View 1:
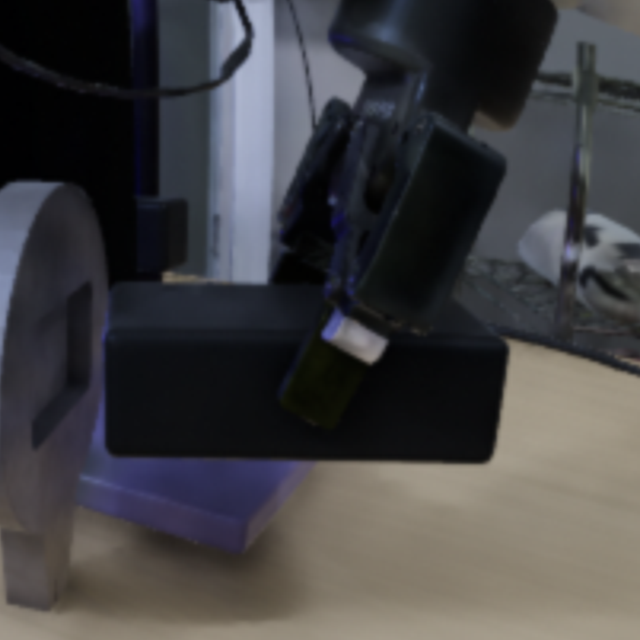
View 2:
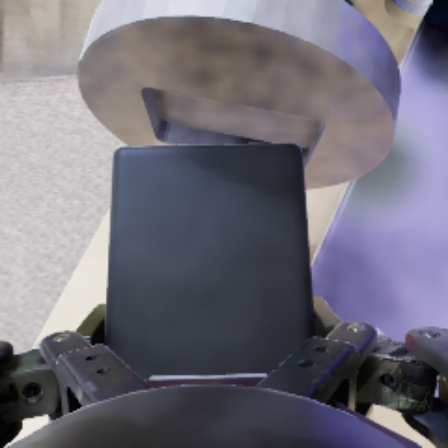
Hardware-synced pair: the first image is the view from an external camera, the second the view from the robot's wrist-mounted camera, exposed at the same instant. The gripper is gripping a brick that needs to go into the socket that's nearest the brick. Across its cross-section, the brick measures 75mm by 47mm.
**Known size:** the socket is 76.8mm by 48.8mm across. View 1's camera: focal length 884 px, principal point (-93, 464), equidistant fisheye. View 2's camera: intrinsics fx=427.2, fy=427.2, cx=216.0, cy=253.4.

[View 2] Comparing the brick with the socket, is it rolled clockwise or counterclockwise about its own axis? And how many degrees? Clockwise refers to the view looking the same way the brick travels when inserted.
0°
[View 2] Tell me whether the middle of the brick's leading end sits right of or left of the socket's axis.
Left
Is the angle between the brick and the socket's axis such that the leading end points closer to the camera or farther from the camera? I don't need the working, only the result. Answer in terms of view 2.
Farther
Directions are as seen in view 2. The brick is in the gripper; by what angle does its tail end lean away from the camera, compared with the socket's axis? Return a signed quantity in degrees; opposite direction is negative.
-4
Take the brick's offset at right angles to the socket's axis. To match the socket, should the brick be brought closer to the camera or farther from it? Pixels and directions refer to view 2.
Farther
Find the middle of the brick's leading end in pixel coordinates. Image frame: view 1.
(107, 363)
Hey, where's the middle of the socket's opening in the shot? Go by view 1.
(64, 359)
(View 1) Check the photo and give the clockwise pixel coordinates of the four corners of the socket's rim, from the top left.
(31, 325), (92, 277), (90, 386), (32, 455)
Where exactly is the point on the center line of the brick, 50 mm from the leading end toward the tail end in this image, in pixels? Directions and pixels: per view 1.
(238, 364)
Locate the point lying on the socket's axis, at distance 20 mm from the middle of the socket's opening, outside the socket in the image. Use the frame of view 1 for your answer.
(113, 365)
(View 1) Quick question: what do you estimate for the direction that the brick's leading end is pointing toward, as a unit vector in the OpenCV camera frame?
[-0.96, -0.02, 0.26]
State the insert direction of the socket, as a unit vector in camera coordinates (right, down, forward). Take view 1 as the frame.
[-0.89, -0.15, 0.44]
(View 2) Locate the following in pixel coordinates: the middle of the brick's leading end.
(208, 166)
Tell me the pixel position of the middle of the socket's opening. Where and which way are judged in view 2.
(231, 132)
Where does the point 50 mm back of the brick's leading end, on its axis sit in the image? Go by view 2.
(210, 278)
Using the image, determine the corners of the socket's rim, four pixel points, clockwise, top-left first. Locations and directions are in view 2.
(138, 85), (328, 121), (304, 169), (156, 141)
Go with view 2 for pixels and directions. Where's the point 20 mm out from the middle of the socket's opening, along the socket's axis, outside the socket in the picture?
(221, 173)
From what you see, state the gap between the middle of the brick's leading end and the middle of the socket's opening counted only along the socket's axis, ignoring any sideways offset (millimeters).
18.8 mm
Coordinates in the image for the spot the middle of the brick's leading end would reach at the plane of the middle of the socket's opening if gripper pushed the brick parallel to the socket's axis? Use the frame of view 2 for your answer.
(217, 127)
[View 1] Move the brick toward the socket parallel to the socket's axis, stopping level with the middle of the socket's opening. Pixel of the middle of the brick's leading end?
(60, 358)
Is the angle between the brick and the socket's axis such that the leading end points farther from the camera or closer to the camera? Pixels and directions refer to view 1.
Closer
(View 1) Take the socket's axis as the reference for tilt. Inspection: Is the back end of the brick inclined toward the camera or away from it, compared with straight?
The back end is inclined 11° away from the camera.
